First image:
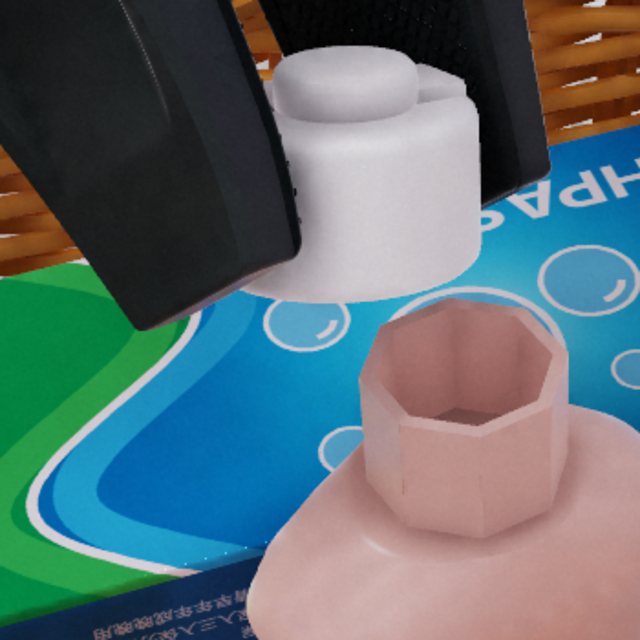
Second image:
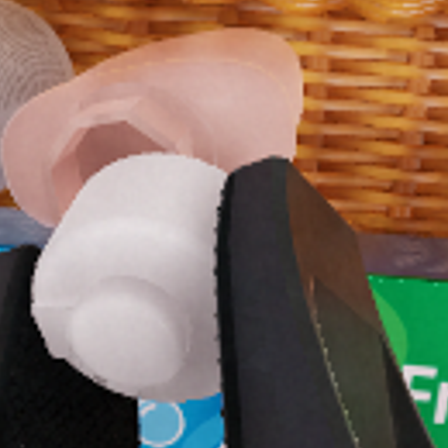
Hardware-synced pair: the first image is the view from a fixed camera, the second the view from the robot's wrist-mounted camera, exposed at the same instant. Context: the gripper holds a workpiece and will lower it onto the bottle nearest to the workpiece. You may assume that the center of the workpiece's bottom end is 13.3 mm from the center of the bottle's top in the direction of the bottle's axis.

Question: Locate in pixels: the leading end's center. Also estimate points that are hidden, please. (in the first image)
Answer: x=344, y=259

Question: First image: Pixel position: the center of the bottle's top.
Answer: x=462, y=365

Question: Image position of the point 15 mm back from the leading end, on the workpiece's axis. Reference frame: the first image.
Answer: x=336, y=100

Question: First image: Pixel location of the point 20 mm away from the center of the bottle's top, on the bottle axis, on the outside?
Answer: x=457, y=199

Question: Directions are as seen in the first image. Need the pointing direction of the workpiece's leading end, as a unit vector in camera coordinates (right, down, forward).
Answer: [0.02, 0.91, 0.41]

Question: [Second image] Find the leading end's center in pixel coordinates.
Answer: x=174, y=243

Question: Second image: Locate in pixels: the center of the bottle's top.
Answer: x=113, y=184

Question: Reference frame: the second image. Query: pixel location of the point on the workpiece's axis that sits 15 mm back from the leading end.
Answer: x=140, y=325

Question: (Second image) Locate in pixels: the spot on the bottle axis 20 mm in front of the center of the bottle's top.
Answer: x=78, y=224

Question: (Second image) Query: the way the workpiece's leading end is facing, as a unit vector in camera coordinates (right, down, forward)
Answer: [0.27, -0.60, 0.75]

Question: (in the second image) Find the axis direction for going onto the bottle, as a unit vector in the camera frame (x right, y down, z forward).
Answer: [0.17, -0.32, 0.93]

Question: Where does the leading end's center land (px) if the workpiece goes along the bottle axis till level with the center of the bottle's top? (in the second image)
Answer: x=187, y=214

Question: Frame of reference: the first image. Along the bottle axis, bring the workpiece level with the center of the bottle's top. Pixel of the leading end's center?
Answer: x=352, y=366

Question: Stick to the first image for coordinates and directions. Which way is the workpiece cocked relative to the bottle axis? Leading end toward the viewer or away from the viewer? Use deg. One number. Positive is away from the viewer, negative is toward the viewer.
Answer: -20

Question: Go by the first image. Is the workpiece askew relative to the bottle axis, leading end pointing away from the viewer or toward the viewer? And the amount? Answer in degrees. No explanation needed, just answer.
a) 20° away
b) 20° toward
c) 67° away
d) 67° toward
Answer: b

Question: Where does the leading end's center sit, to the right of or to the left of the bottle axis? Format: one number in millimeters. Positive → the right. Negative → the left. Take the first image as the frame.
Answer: -11

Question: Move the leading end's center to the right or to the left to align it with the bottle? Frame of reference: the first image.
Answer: right
